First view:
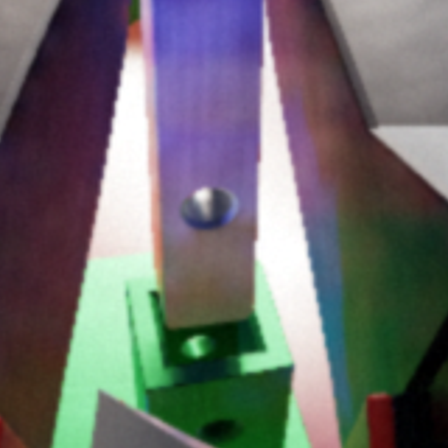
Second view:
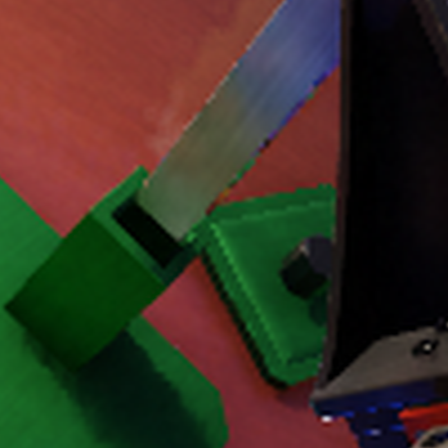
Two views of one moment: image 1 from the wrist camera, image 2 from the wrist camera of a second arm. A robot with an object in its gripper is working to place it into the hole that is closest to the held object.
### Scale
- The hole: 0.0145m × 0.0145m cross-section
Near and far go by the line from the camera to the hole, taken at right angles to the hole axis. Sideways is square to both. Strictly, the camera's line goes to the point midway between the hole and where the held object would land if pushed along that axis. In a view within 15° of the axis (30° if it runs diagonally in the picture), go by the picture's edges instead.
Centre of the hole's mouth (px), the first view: (206, 321)
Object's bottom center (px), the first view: (202, 298)
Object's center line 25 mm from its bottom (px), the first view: (201, 187)
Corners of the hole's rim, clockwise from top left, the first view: (152, 293), (242, 279), (263, 350), (166, 365)
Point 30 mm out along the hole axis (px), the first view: (205, 203)
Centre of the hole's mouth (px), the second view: (154, 224)
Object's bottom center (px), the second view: (169, 210)
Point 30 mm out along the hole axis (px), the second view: (228, 150)
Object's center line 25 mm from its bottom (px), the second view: (227, 139)
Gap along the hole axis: 7.0 mm
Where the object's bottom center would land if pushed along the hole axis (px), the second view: (153, 226)
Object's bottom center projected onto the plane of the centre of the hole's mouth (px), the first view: (202, 322)
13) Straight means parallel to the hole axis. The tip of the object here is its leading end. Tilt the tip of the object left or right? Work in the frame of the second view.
Left
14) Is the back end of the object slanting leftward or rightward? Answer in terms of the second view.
It slants leftward.
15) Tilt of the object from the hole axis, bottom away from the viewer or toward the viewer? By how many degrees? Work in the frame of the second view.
Toward, 1°
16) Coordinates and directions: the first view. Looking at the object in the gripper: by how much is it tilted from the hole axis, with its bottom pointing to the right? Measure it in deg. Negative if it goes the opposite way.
0
